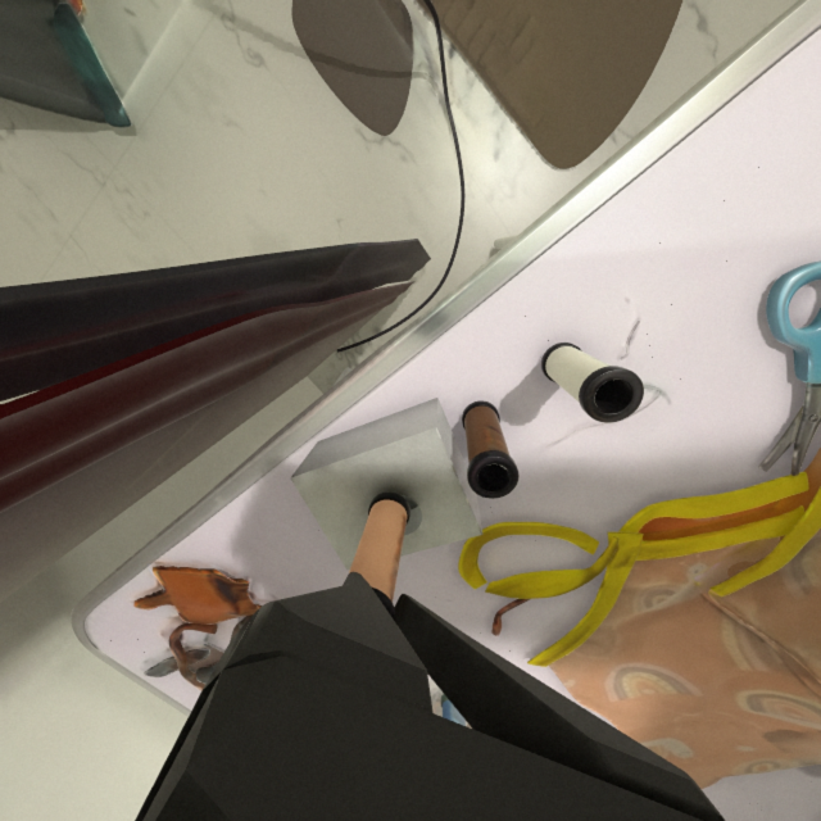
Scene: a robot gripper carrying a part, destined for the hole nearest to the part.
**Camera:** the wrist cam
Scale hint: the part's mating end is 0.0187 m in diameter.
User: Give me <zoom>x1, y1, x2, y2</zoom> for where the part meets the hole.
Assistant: <zoom>340, 440, 500, 600</zoom>
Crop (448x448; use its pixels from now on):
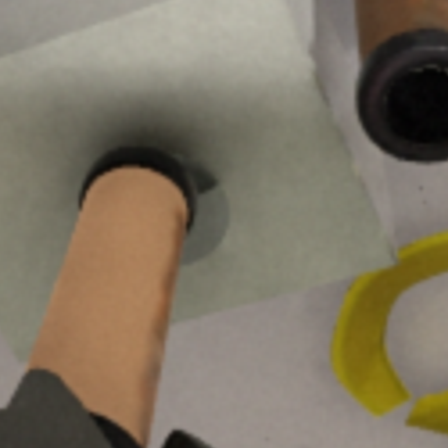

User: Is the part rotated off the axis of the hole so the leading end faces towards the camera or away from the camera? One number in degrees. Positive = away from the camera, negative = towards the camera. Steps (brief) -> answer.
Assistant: Leading end at (140, 192)
30 mm back along its center line: (109, 334)
If it were straight, that would be at (107, 336)
The difference has a component of 2.0 px towards the camera
At about 5.73 px/mm, that's 2.0 / 5.73 = 0.3 mm
Its back end leans asin(0.3 / 30) = 1° that way, so its leading end points away from the camera
Answer: 1

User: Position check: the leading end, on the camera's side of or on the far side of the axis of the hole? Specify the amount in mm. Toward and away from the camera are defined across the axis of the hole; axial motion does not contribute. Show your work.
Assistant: Leading end at (140, 192), hole at (159, 211)
Gap along the axis ≈ 0.4 mm
Pushed straight in, it lands at (140, 190)
Its miss has a component of 16.3 px towards the camera
Scale that way ≈ 5.0 px/mm
Offset = 16.3 / 5.0 = 3.3 mm
Answer: 3.3 mm to the camera's side

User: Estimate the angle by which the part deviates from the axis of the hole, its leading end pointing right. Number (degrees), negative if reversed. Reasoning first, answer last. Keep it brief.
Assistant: Leading end at (140, 192)
30 mm back along its center line: (109, 334)
If it were straight, that would be at (107, 336)
The difference has a component of 0.9 px right
At about 7.57 px/mm, that's 0.9 / 7.57 = 0.1 mm
Its back end leans asin(0.1 / 30) = 0° that way
Answer: 0

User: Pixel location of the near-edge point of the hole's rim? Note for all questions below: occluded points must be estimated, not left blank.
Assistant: (172, 153)

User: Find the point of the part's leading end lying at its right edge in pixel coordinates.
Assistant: (196, 203)

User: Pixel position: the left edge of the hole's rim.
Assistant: (90, 196)

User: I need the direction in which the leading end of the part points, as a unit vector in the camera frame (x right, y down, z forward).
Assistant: [0.08, -0.36, 0.93]

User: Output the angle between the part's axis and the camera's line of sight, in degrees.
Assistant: 38
